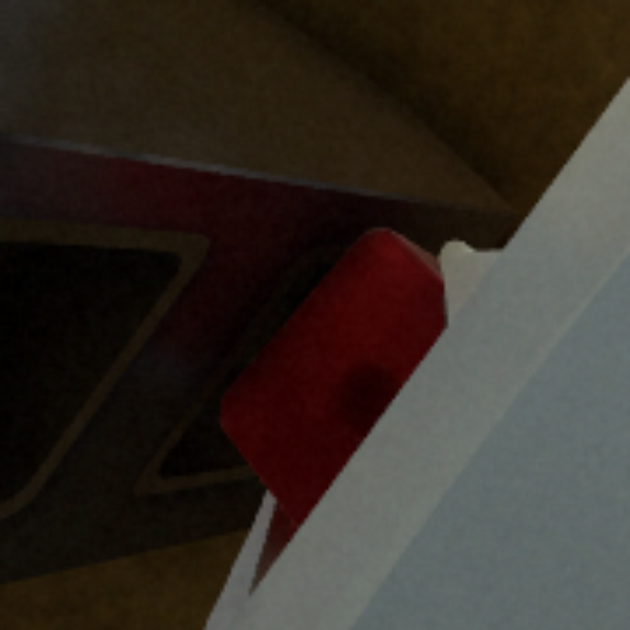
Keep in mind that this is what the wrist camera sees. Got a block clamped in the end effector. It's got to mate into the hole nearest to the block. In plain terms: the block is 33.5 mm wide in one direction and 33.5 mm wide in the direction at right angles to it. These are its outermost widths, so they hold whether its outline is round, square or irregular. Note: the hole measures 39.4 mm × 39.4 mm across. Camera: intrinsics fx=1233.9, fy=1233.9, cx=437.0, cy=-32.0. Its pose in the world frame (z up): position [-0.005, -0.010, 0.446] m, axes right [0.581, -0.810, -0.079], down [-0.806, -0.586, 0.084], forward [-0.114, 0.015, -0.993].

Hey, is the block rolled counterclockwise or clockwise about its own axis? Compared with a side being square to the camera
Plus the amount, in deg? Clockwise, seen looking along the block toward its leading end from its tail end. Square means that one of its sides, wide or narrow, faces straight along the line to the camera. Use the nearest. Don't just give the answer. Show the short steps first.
Across its leading end, its midline runs from (267, 425) to (420, 246)
Square to the camera, that would run from (256, 419) to (428, 254)
So it's rolled about 12° counterclockwise
Final answer: 12° counterclockwise
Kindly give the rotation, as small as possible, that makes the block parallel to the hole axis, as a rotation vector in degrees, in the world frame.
[3, -1, -2]
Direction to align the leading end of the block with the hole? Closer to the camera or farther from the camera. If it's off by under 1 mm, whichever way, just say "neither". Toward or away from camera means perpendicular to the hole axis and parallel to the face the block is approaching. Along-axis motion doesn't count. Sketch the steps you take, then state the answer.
Leading end at (344, 335), hole at (312, 367)
Gap along the axis ≈ 5.0 mm
Pushed straight in, it lands at (323, 311)
Its miss has a component of 34.2 px closer to the camera
Scale that way ≈ 2.9 px/mm
Offset = 34.2 / 2.9 = 11.8 mm
Final answer: farther
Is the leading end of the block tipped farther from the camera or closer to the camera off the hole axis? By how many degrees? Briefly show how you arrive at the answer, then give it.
If it were straight, the block would be seen about 66° from end-on
It's seen about 62° from end-on
Its tail end leans 66 - 62 = 4° closer to the camera, so its leading end points farther from the camera
Final answer: 4° farther
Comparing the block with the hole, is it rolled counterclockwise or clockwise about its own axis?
clockwise
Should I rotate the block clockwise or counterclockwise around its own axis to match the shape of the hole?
counterclockwise
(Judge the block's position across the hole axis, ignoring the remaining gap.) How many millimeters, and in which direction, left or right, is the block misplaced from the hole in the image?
6.4 mm, right
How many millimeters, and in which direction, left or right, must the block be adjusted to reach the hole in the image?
6.4 mm, left
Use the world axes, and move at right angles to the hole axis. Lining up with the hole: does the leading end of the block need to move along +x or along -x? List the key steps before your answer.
Move right ≈ -6.4 mm, along [0.90, -0.23, -0.37]
Move farther from the camera ≈ 11.8 mm, along [-0.43, -0.48, -0.76]
x: -6.4 × 0.9 + 11.8 × -0.43 = -10.8 mm
Final answer: -x
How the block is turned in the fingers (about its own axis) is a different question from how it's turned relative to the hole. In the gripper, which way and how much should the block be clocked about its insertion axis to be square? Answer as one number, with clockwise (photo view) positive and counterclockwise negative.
-6°
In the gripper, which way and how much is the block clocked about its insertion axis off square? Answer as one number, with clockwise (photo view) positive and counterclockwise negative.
6°
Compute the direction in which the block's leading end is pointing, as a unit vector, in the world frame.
[-0.04, 0.82, -0.58]
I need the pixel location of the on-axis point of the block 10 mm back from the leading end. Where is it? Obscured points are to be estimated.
(387, 384)
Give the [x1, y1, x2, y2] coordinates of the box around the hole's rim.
[148, 260, 452, 481]
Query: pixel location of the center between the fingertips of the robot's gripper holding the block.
(417, 394)
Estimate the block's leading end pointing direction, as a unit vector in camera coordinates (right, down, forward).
[-0.64, -0.50, 0.59]
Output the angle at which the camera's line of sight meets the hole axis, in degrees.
66
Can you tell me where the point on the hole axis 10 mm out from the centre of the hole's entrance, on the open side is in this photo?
(352, 416)
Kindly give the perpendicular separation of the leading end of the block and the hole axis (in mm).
13.4
